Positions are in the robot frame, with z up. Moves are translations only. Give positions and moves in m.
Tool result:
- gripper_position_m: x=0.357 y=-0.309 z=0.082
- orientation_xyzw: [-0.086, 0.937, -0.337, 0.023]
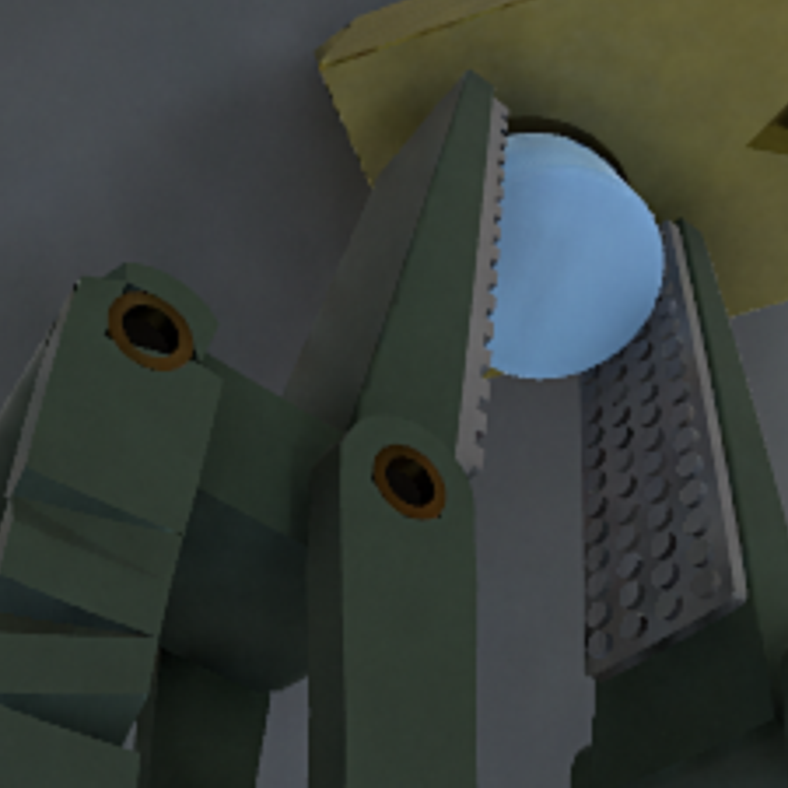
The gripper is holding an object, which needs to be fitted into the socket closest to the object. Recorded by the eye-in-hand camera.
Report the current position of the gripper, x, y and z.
x=0.357 y=-0.309 z=0.082
